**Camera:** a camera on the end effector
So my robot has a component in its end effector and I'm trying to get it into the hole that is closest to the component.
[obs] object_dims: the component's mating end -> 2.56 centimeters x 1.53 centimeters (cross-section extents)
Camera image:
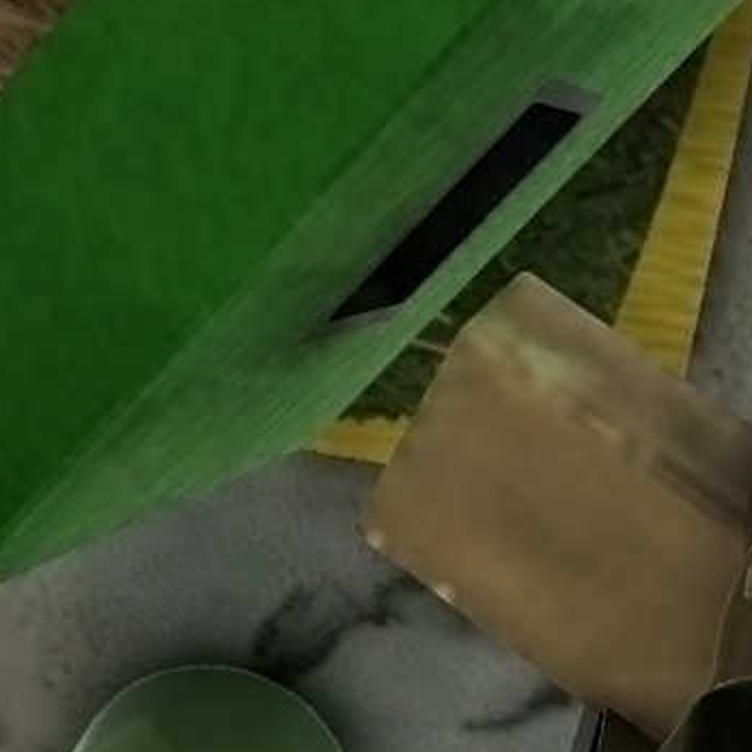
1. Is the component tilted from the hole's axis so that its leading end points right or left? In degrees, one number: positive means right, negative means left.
-14

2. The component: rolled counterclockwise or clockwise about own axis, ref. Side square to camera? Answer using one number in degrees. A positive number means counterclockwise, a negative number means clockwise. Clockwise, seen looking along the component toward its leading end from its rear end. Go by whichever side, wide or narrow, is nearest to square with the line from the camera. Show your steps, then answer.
Across its leading end, its midline runs from (386, 490) to (495, 292)
Square to the camera, that would run from (359, 512) to (513, 285)
So it's rolled about 35° counterclockwise
Final answer: 35

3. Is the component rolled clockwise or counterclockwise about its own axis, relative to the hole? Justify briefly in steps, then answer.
Across its leading end, its midline runs from (386, 490) to (495, 292)
Matched to the hole, that would run from (372, 504) to (506, 284)
So it's rolled about 15° counterclockwise
Final answer: Counterclockwise

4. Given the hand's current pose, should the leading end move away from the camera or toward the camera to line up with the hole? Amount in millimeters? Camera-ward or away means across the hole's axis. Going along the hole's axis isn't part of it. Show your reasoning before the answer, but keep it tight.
Leading end at (438, 396), hole at (462, 212)
Gap along the axis ≈ 12.6 mm
Pushed straight in, it lands at (352, 297)
Its miss has a component of 10.8 px toward the camera
Scale that way ≈ 2.34 px/mm
Offset = 10.8 / 2.34 = 4.6 mm
Final answer: 4.6 mm away
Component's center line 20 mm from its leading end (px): (619, 521)
